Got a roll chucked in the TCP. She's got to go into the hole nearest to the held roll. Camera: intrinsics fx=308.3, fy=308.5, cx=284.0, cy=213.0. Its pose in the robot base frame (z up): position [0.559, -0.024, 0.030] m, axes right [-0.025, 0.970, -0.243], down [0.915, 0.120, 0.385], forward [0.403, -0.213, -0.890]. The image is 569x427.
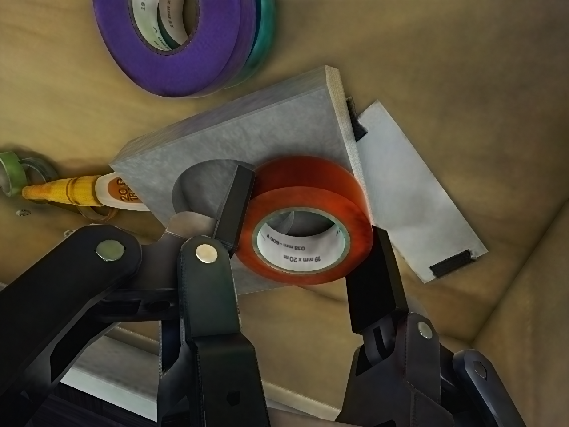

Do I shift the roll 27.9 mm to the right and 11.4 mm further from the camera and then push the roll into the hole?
Not yet. That move goes the wrong way. Shift the roll 27.9 mm to the left and 11.4 mm further from the camera. Then push it straight in.
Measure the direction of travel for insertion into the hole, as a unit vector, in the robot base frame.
[-0.33, -0.17, -0.93]
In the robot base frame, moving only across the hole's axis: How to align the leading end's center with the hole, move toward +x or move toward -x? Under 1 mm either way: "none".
+x
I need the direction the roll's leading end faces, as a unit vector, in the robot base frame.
[-0.32, -0.19, -0.93]
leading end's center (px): (300, 210)
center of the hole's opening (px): (233, 210)
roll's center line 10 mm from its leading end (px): (299, 227)
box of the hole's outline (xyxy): [171, 159, 294, 249]
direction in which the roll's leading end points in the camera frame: [0.05, -0.67, 0.74]
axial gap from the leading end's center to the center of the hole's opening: 5.1 mm
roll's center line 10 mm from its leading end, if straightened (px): (299, 227)
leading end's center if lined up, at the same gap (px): (231, 218)
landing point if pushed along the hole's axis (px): (300, 201)
